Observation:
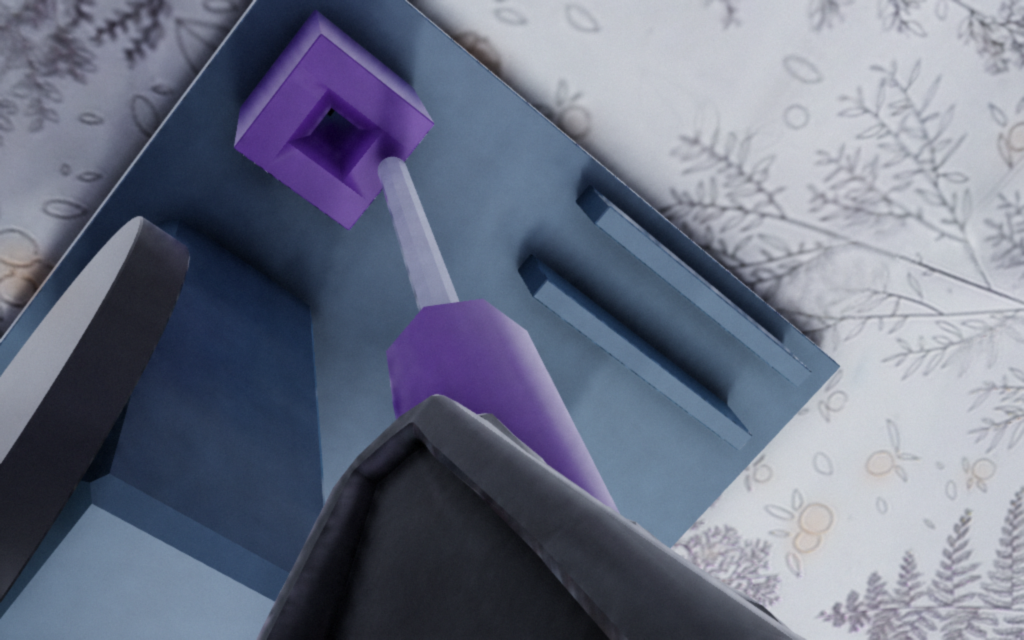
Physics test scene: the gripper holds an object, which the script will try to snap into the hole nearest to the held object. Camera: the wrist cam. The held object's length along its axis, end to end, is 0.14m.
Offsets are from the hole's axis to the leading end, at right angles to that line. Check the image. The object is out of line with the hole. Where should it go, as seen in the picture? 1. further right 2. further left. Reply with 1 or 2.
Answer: 2
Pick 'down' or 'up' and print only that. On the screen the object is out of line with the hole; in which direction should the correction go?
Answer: up
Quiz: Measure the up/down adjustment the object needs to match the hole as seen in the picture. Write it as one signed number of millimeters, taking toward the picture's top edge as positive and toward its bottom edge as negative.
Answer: +5.7 mm
